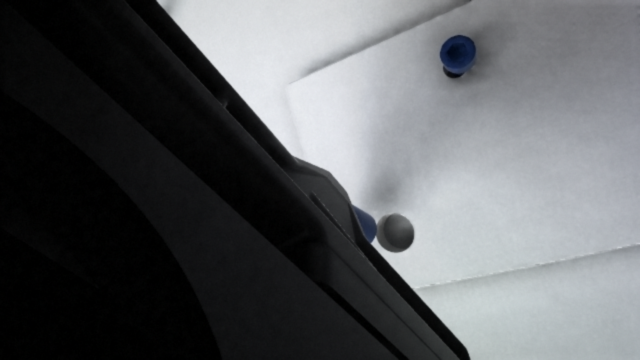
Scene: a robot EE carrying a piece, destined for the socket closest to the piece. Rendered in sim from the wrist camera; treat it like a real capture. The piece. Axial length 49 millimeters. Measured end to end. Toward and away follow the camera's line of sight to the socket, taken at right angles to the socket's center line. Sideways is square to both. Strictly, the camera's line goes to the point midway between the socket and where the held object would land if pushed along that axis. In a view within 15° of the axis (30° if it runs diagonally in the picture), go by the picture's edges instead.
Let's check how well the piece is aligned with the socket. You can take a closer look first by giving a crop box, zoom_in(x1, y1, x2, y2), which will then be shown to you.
zoom_in(310, 180, 470, 340)
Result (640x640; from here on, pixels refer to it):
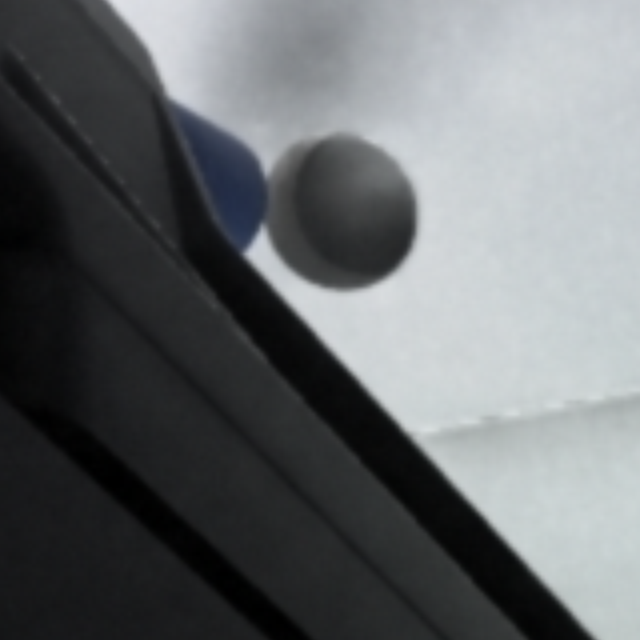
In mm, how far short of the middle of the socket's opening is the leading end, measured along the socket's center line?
Hard to tell from nearly end-on: about 9 to 27 mm. A look from the side would help.
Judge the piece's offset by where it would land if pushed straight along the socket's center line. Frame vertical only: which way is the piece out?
Toward the top
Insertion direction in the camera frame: [0.40, 0.02, 0.92]
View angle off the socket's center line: 14°
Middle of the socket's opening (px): (338, 210)
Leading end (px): (196, 202)
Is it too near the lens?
No
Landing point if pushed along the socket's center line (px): (237, 189)
